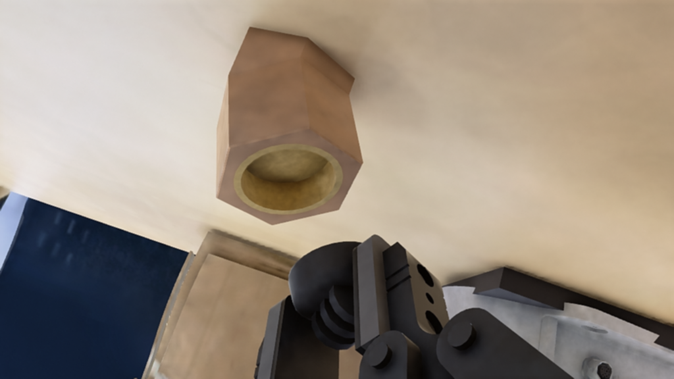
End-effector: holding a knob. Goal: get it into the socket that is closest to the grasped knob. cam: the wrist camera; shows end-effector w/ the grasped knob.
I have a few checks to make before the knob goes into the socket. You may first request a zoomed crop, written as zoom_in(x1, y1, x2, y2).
zoom_in(160, 79, 460, 379)
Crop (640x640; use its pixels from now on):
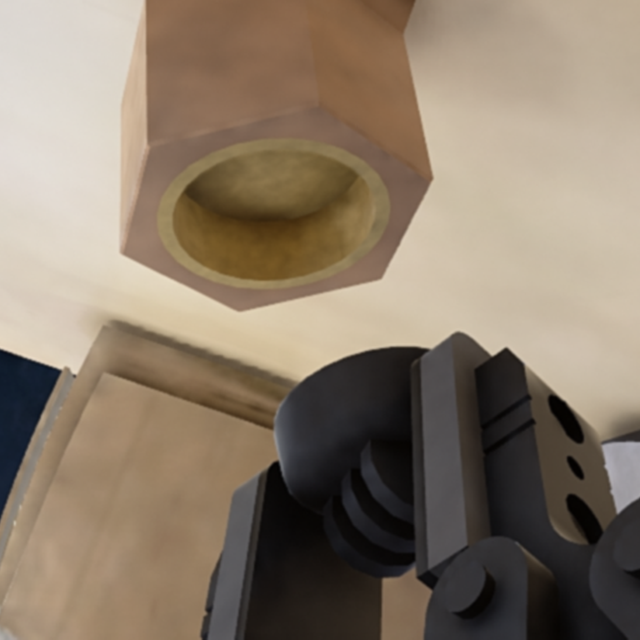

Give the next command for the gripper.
Tilt the knob's back end 7° left and 2° away from the camera, pivoting on its leading end. Shift the knob 10.5 mm left and 1.9 mm away from the camera. Then push it straight in.
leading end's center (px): (372, 406)
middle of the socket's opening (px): (275, 219)
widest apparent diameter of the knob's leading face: 203 px
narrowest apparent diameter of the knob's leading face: 109 px
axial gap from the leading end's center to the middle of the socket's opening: 35.7 mm
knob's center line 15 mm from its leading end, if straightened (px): (387, 509)
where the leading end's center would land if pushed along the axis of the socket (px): (343, 203)
